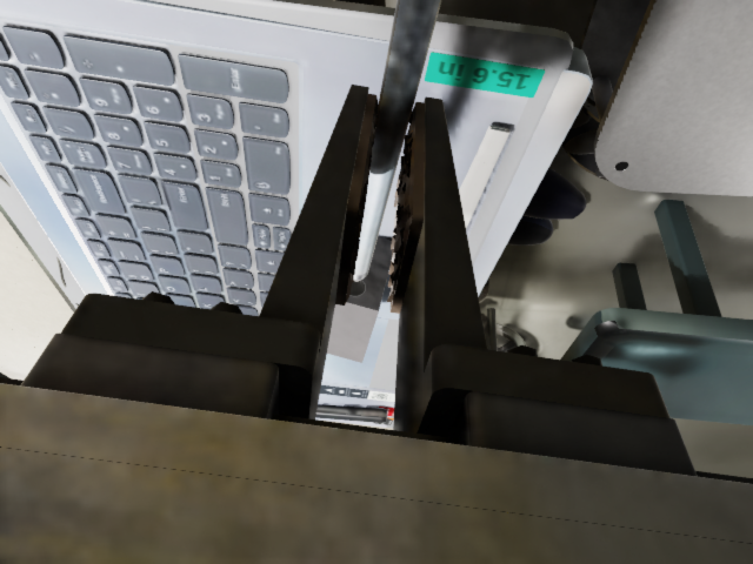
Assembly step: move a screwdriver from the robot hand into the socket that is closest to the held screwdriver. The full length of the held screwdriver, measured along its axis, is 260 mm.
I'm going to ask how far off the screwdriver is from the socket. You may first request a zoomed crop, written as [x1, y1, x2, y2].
[310, 210, 430, 330]
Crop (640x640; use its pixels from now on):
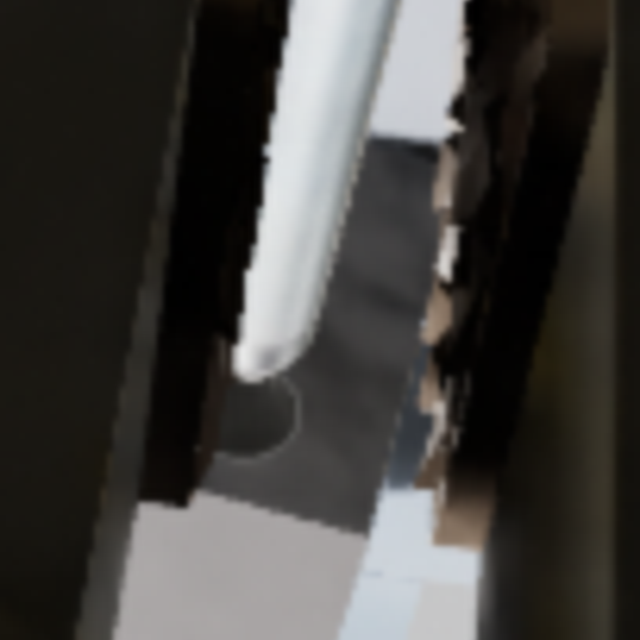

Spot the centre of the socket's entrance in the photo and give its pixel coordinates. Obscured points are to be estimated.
[242, 409]

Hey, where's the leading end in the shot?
[251, 368]

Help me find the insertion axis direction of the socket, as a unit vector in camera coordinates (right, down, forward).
[-0.16, 0.54, 0.82]

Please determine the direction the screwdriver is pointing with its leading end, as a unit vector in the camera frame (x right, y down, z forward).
[-0.12, 0.39, 0.91]

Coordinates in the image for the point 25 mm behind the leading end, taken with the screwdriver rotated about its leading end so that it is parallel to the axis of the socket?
[296, 169]

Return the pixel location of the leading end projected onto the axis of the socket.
[257, 341]

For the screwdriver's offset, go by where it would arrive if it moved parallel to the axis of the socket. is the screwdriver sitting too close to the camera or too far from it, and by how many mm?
too close to the camera, 2.6 mm

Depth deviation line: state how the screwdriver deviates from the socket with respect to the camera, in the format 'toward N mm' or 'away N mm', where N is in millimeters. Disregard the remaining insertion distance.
toward 2.6 mm

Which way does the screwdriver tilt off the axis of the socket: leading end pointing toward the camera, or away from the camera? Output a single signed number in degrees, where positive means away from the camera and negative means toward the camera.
11

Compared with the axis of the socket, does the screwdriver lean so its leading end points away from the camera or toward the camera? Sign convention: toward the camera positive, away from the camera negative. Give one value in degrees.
-11
